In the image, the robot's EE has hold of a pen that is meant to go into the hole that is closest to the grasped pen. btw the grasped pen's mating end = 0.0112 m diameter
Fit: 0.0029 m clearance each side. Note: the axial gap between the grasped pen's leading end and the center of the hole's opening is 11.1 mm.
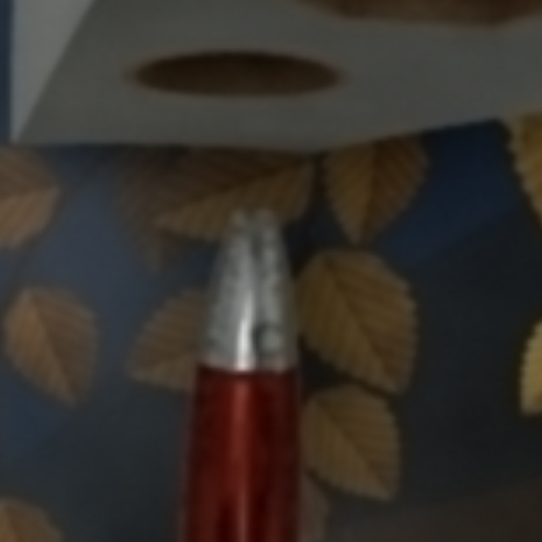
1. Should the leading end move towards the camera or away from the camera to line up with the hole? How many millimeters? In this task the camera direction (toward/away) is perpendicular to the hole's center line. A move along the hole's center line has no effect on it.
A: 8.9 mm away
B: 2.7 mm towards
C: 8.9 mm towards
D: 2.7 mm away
C
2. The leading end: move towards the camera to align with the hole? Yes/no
yes
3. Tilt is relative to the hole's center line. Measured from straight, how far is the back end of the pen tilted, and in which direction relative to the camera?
5°, away from the camera
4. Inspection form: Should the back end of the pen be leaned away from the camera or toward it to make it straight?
The back end should be leaned 5° toward the camera.
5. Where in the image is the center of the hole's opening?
[236, 76]
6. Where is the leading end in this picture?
[254, 209]
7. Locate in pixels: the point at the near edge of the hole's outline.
[235, 52]
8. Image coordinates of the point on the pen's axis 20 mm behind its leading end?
[245, 407]
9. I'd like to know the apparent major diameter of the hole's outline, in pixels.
204 px
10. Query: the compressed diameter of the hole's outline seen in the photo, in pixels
43 px
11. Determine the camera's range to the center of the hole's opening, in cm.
6.9 cm
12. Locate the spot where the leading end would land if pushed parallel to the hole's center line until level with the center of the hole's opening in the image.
[255, 97]
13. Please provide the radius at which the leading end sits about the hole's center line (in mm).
9.1 mm
